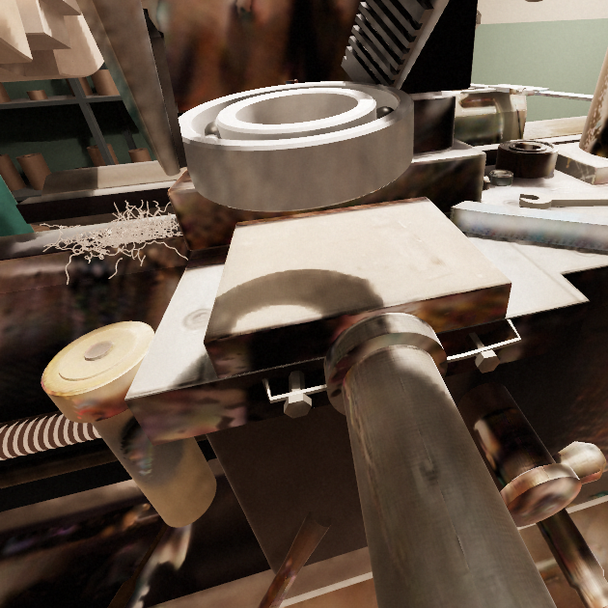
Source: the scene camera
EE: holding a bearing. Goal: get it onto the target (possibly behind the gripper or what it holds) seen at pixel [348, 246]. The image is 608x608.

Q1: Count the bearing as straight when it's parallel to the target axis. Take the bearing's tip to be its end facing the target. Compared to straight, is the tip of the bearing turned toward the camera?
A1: No

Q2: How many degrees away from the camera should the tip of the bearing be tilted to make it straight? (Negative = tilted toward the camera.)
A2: -6°

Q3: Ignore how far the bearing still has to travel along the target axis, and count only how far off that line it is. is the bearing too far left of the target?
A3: yes

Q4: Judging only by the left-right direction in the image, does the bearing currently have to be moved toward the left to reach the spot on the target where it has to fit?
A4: No

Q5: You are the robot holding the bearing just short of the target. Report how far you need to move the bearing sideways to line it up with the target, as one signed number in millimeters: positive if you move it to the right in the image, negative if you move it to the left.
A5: +12.4 mm

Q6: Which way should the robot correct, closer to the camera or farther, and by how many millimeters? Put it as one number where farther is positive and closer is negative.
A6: +31.0 mm

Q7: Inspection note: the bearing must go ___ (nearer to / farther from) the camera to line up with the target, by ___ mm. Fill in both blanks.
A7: Farther from, 31.0 mm

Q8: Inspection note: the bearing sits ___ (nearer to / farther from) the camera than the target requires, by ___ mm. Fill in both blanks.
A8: Nearer to, 31.0 mm
